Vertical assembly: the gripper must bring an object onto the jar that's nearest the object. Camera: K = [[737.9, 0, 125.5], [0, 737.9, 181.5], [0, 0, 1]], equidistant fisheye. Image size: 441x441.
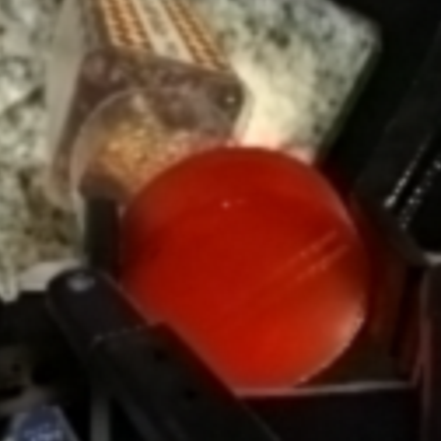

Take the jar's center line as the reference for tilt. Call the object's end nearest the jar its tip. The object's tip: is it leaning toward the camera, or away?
away
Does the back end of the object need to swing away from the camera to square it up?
Yes
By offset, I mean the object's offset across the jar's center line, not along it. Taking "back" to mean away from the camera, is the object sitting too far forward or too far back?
too far forward
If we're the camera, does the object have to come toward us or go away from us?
away from us
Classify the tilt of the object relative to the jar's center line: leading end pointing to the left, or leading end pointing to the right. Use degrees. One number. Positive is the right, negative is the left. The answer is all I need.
3
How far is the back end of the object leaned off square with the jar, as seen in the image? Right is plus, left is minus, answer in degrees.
-3°
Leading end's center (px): (231, 255)
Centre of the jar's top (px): (166, 202)
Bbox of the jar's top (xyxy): [75, 120, 253, 274]
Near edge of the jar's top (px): (137, 126)
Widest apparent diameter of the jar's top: 179 px
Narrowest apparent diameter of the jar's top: 150 px
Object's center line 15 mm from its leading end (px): (242, 292)
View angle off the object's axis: 34°
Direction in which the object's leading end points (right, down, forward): [-0.04, -0.45, 0.89]
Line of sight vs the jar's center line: 33°
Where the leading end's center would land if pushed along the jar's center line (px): (200, 177)
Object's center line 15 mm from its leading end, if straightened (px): (246, 294)
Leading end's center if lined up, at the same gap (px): (190, 283)
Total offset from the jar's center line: 12 mm
